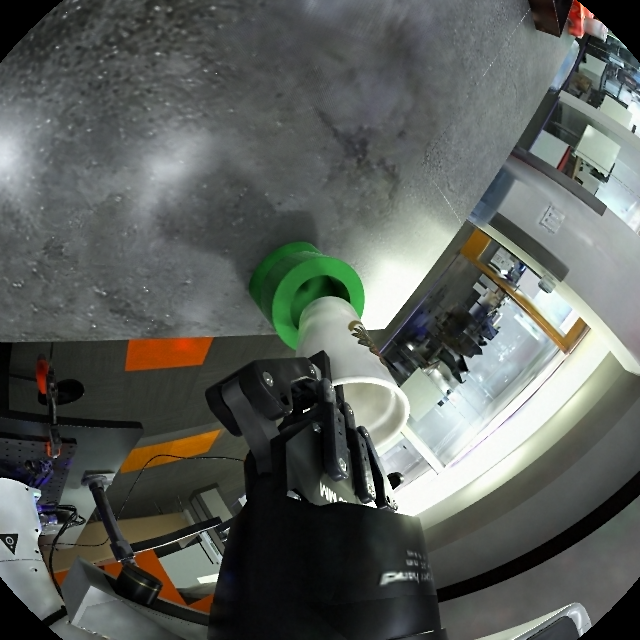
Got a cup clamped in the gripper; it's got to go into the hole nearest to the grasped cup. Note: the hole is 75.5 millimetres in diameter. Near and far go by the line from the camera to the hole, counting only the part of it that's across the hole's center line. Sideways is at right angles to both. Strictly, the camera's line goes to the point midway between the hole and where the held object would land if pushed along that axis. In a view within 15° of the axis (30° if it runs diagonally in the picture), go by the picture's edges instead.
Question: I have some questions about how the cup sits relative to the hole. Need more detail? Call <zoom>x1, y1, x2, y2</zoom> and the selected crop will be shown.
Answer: <zoom>230, 210, 460, 440</zoom>
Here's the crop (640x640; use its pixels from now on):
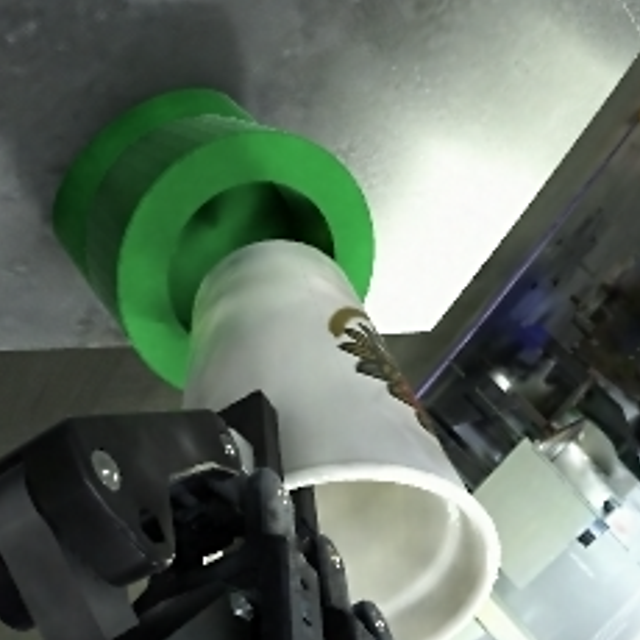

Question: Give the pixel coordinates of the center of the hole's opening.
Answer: (255, 271)

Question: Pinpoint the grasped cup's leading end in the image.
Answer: (273, 310)

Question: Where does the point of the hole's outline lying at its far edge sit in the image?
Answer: (315, 316)

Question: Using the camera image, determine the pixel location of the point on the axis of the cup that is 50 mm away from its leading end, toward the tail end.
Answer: (288, 382)

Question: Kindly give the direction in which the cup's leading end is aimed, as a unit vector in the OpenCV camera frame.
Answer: [-0.08, -0.50, 0.86]

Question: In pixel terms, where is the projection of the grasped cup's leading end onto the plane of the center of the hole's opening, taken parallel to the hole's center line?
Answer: (261, 301)

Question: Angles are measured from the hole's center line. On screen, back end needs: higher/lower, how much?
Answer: Higher, 20°

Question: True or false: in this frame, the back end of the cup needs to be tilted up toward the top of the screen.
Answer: True

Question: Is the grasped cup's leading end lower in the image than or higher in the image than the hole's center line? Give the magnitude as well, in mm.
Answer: Lower, 8.5 mm

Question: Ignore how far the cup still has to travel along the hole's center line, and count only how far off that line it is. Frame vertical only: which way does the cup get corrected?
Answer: Toward the top

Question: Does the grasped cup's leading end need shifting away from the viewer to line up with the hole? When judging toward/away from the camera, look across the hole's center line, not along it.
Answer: No

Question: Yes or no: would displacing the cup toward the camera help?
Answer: Yes

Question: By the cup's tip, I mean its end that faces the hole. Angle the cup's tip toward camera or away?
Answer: toward

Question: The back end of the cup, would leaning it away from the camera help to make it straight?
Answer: Yes
